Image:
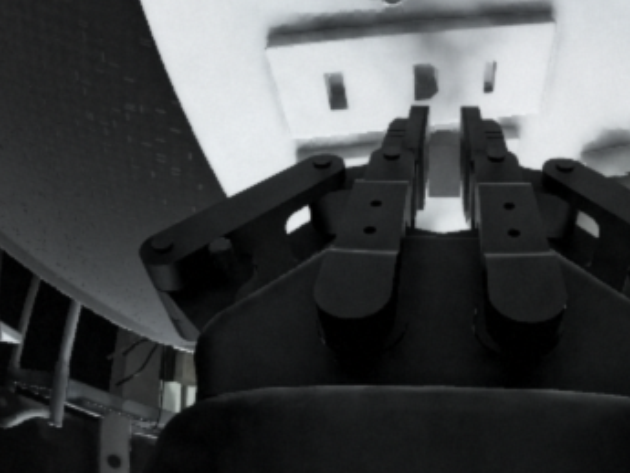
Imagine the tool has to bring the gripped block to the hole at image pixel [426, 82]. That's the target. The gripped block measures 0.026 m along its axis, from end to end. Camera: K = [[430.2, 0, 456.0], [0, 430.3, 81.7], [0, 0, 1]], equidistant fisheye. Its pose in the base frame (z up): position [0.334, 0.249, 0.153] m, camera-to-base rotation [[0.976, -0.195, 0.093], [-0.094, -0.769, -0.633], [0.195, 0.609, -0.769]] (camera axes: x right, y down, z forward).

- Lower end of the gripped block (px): (444, 148)
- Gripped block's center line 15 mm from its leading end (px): (444, 161)
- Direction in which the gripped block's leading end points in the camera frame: [-0.01, -0.19, 0.98]
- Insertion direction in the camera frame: [-0.19, -0.61, 0.77]
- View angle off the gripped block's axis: 20 degrees
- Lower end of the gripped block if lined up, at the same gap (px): (431, 105)
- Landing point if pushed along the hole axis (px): (439, 125)
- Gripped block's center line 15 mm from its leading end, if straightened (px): (451, 175)
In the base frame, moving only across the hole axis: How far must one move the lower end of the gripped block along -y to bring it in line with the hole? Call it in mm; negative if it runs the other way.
-25.8
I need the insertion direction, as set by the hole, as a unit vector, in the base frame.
[0.00, 0.00, -1.00]
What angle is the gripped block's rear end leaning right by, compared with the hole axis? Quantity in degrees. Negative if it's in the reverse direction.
-5
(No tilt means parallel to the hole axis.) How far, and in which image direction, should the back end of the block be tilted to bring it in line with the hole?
5° to the right
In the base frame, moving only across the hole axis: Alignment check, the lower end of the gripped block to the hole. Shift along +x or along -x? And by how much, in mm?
-x, 2.2 mm
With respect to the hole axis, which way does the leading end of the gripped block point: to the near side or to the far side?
Far side
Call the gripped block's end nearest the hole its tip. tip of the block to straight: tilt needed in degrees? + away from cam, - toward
-28°
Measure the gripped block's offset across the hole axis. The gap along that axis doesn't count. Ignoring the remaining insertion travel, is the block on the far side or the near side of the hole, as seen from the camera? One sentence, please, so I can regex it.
It is on the far side.
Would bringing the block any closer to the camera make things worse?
No
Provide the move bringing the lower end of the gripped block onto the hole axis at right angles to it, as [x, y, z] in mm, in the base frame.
[-2.2, 25.8, 0.0]
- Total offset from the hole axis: 25.9 mm
